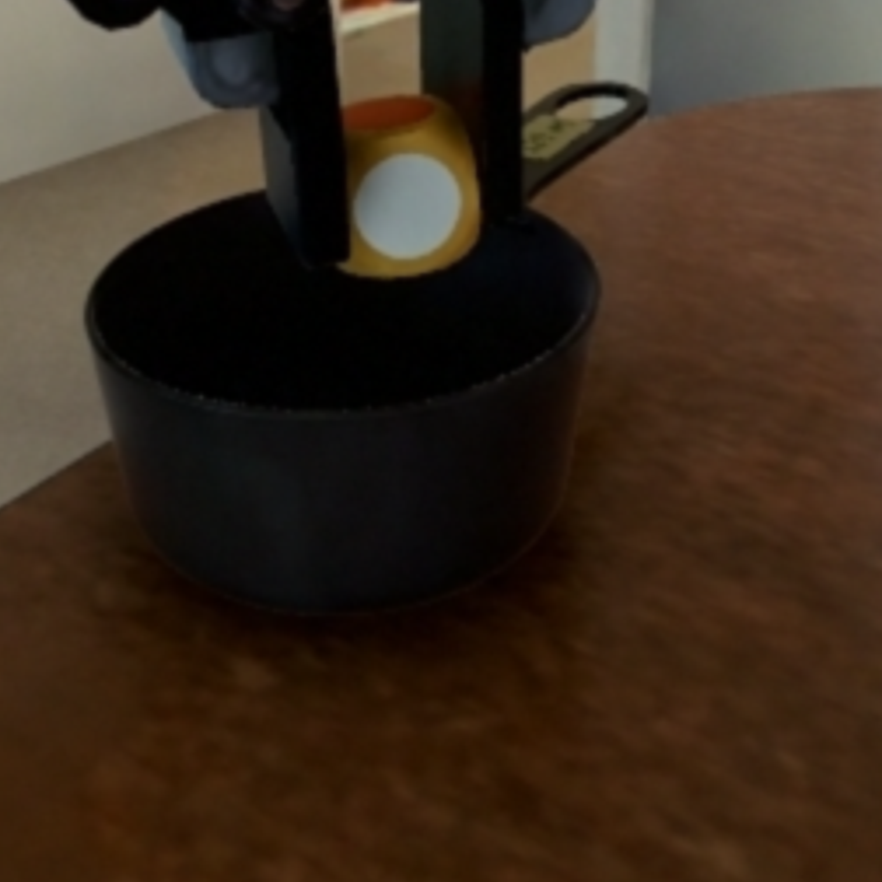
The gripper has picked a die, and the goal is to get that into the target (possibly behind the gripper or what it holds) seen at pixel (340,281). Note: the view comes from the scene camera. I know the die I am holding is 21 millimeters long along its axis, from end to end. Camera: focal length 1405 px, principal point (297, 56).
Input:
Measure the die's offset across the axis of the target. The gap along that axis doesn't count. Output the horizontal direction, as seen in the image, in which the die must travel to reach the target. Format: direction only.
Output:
left

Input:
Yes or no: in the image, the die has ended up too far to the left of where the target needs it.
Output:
No

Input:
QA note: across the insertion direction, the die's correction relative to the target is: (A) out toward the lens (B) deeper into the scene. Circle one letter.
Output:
B

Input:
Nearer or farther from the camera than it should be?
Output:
nearer

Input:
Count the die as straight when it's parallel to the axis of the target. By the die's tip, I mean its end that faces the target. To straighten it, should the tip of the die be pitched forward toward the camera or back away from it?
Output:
The tip should be pitched back away from the camera.

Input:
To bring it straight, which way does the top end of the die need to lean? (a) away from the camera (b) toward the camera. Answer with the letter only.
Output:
b

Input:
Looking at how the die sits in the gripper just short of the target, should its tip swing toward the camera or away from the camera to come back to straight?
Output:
Its tip should swing 3° away from the camera.

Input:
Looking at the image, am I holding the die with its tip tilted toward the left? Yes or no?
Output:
No

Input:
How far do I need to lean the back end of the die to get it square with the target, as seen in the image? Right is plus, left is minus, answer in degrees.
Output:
6°

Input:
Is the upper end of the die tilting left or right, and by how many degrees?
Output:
Left, 6 degrees
